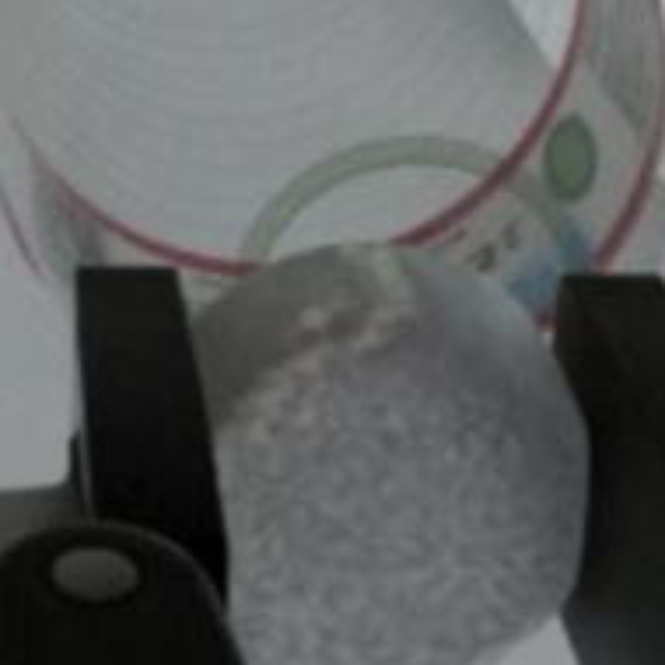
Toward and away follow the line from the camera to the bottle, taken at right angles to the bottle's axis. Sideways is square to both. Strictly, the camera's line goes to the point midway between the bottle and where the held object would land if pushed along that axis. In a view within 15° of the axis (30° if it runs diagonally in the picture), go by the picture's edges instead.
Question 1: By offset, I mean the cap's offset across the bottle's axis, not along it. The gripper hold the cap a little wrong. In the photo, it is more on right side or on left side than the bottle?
Left side
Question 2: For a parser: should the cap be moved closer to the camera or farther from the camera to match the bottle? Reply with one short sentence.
It should be moved farther from the camera.
